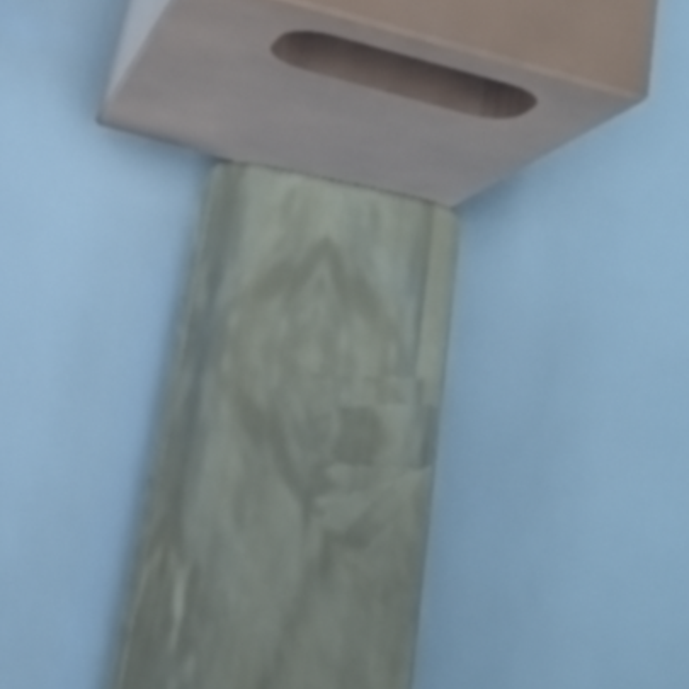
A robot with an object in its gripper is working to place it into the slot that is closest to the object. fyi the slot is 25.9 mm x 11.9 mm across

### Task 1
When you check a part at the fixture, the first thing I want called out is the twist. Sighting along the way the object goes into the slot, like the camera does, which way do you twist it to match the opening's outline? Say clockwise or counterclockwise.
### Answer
clockwise
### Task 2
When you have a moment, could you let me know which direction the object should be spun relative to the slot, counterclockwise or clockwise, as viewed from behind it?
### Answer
Clockwise
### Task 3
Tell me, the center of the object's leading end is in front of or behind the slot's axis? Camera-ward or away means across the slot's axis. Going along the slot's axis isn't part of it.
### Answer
Behind
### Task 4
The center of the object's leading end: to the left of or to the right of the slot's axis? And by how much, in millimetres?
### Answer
Left, 5 mm
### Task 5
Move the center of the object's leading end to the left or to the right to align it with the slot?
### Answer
Right
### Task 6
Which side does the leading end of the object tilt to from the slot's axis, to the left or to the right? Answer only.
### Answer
Left
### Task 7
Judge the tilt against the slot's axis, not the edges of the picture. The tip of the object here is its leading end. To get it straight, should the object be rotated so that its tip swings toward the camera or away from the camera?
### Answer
Toward the camera
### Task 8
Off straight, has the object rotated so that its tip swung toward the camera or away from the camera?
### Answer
Away from the camera
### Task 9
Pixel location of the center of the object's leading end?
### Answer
[333, 193]
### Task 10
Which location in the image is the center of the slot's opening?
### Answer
[403, 76]
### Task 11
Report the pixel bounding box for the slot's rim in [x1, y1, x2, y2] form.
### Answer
[271, 31, 536, 118]
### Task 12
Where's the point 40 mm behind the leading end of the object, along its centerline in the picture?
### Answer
[264, 654]
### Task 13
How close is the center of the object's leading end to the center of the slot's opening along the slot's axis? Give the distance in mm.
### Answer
12 mm
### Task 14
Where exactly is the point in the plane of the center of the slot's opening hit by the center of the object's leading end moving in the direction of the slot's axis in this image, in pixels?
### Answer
[354, 78]
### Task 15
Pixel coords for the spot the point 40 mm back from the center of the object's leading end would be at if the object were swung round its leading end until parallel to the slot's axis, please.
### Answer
[249, 653]
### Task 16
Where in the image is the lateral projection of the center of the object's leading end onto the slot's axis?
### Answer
[383, 194]
